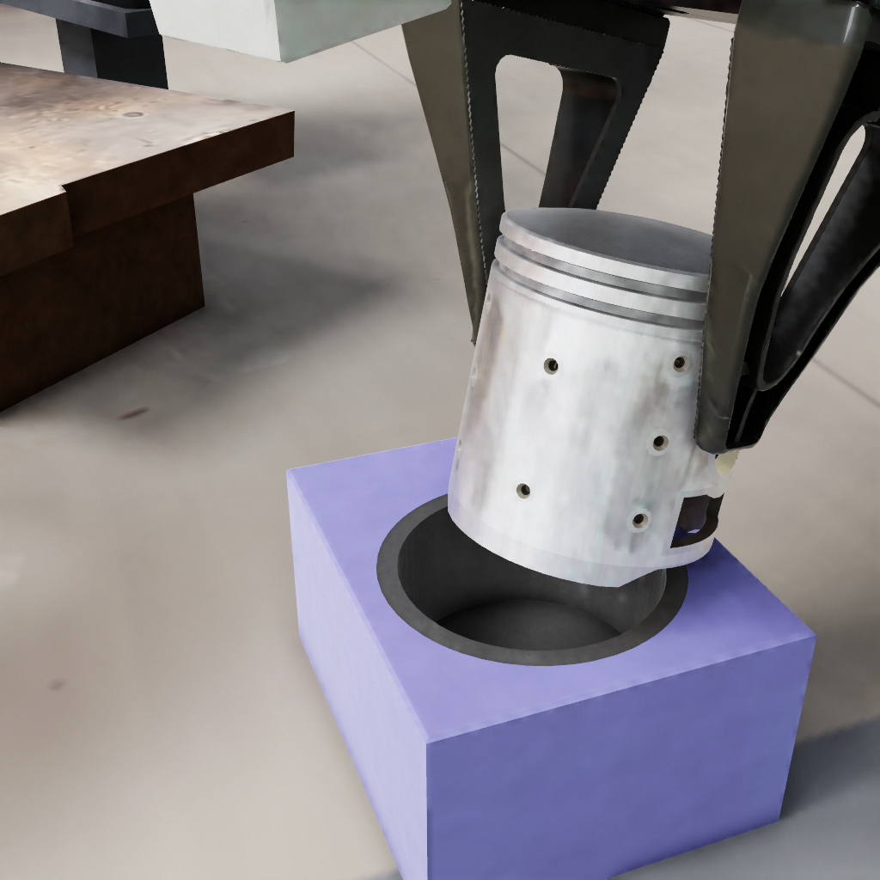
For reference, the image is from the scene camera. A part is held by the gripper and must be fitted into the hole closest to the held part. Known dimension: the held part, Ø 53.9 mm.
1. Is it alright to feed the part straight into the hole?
Not yet. Tilt the part's tail end 8.9° left and 10.4° towards the camera, pivoting on its lower end. Shift the part 9 mm left and 4 mm towards the camera. Then guide it straight in.
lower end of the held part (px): (575, 523)
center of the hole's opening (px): (530, 563)
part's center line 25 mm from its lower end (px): (603, 409)
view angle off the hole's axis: 54.3°
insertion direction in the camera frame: [0.00, 0.87, 0.49]
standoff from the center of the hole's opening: 8 mm
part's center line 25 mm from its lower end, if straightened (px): (583, 415)
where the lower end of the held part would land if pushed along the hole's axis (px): (573, 555)
